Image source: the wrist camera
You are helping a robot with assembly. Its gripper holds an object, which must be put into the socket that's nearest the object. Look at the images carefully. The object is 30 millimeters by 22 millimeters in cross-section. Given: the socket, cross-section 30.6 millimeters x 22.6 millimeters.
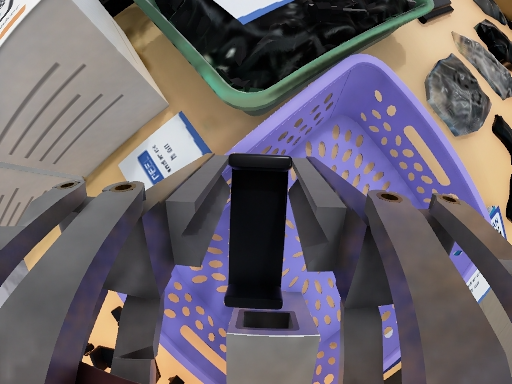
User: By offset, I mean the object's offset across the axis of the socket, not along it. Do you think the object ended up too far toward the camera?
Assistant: Yes
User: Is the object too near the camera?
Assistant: Yes
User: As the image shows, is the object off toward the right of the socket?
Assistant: No
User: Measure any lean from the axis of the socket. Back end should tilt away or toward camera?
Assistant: away
